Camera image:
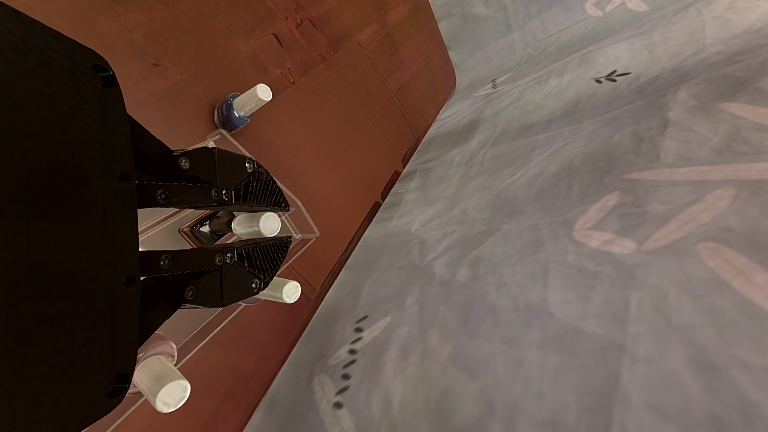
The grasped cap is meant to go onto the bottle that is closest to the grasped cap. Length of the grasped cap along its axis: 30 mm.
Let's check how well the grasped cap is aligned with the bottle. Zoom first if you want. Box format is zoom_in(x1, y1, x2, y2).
zoom_in(190, 170, 290, 270)
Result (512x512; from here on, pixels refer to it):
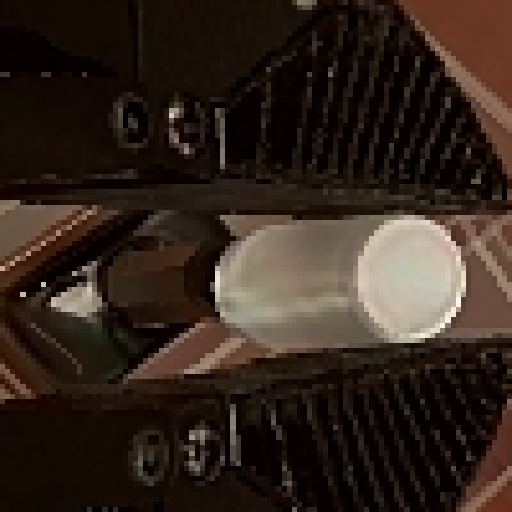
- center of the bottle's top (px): (226, 278)
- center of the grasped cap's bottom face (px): (275, 287)
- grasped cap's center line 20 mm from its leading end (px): (363, 281)
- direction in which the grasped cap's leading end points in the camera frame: [-0.83, 0.06, 0.56]
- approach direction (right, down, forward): [-0.77, 0.06, 0.63]
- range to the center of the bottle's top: 23.6 cm
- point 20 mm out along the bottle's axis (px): (291, 271)
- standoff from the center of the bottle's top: 22.8 mm
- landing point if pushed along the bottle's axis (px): (202, 293)
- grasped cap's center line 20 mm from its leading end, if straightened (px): (349, 281)

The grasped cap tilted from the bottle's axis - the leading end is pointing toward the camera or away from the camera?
toward

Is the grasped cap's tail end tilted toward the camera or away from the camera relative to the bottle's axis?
away

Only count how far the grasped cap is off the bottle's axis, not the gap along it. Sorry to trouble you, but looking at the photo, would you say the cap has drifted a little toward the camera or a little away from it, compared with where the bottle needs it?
toward

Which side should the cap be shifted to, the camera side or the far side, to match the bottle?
The far side, 3.5 mm.

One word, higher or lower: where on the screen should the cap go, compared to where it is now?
higher

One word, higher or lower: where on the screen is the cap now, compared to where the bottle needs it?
lower

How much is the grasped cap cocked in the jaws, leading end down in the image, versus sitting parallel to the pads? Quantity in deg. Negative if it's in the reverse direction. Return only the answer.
0
